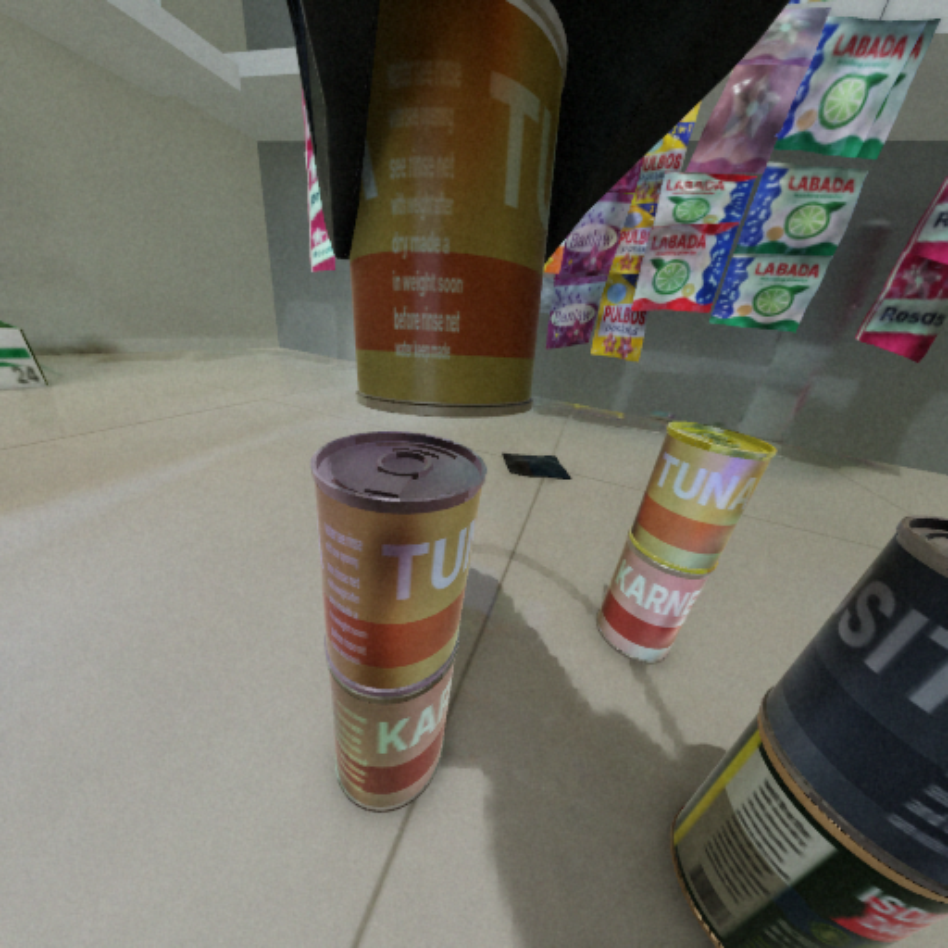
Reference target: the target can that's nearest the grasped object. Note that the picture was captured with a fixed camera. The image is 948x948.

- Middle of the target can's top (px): [403, 458]
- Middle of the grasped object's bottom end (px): [446, 402]
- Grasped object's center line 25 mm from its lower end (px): [448, 315]
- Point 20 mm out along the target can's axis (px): [406, 395]
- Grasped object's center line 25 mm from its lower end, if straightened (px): [454, 315]
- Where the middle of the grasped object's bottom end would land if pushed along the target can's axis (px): [441, 455]
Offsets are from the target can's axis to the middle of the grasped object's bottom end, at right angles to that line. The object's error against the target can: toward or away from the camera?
Away
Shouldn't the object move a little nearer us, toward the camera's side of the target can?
Yes
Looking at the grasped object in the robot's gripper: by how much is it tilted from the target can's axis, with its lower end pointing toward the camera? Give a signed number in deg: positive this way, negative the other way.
6
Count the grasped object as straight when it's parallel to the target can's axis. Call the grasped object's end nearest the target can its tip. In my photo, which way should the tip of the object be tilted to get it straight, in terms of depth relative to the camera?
Away from the camera
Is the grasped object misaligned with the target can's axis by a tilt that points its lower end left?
No
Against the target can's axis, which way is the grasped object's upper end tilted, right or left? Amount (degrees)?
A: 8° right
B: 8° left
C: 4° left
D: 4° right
C
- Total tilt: 7°
